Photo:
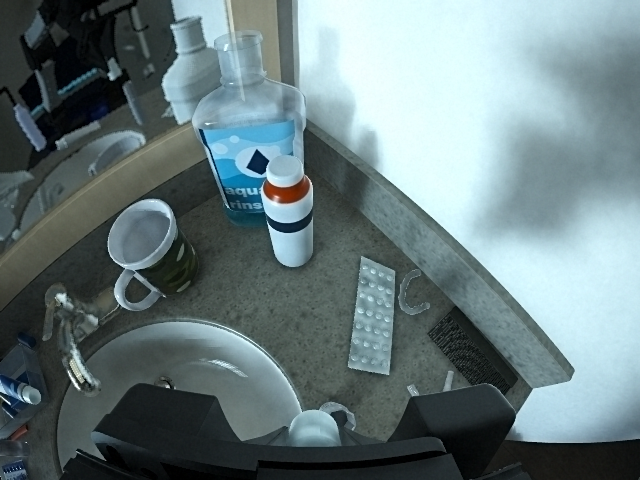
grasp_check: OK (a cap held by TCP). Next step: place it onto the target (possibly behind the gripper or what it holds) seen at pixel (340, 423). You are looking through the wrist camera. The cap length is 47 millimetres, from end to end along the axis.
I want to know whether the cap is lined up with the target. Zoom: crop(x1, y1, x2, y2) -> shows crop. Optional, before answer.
crop(270, 330, 400, 460)
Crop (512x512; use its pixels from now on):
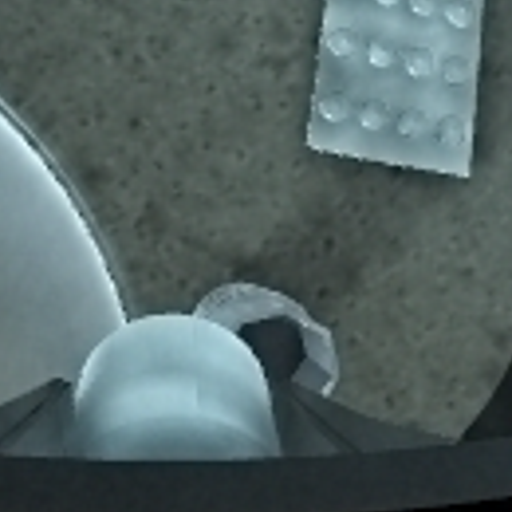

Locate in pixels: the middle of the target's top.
(275, 367)

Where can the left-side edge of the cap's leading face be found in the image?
(81, 390)

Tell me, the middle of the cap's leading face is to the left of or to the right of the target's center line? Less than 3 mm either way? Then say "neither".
left

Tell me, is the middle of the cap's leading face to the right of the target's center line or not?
no

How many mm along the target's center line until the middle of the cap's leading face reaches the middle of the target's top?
Unclear from nearly end-on: probably 18 to 41 mm. A side view would help.

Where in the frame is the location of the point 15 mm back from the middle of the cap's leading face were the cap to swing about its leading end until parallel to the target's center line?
(172, 403)

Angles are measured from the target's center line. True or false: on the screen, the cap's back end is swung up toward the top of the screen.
False

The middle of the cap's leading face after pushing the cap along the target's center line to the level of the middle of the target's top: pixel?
(172, 372)

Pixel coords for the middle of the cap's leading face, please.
(172, 392)

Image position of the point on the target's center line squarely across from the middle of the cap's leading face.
(292, 385)

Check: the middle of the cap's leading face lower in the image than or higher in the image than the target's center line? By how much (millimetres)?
1 mm lower

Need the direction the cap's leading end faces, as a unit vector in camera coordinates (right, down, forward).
[-0.02, 0.29, 0.96]

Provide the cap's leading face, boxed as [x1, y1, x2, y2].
[81, 311, 263, 468]
